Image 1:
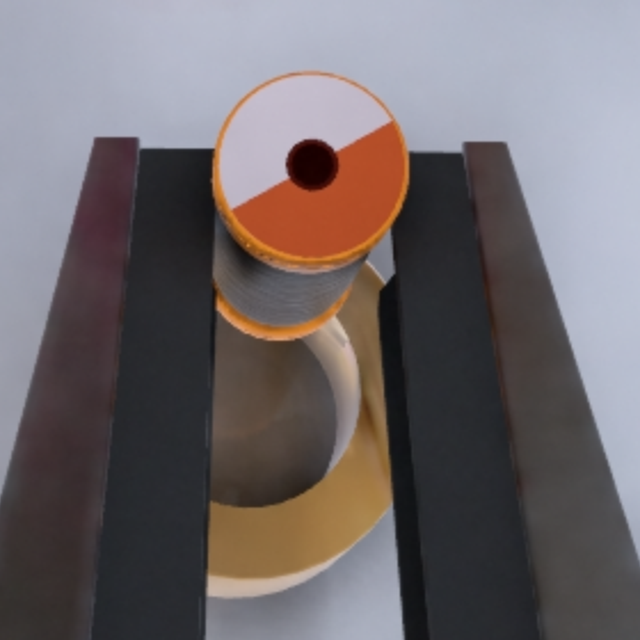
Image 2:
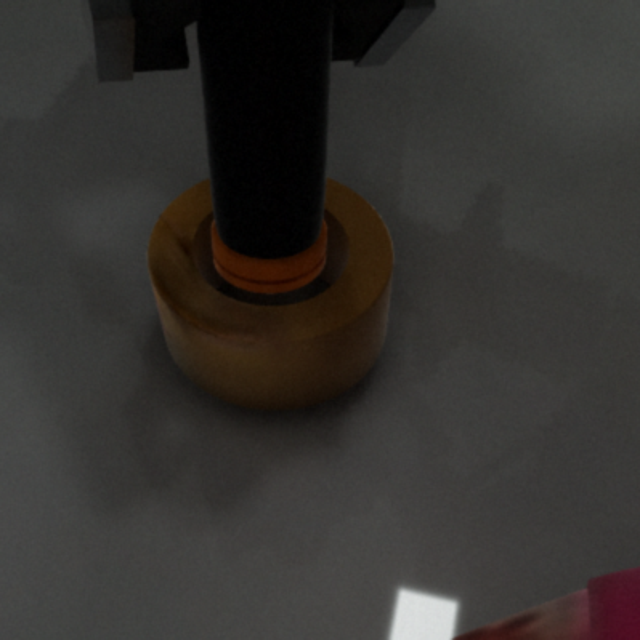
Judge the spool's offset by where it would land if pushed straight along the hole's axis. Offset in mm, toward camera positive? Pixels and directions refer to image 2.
12.6 mm
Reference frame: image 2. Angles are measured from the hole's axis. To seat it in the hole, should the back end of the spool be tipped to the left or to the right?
left
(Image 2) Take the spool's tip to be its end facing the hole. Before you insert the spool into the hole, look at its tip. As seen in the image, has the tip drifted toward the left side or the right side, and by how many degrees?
The left side, 2 degrees
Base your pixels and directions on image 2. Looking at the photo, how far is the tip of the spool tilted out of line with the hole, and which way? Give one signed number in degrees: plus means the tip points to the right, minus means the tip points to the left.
-2°
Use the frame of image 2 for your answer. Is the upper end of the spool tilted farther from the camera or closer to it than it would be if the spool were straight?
farther
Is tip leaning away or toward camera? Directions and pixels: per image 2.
toward
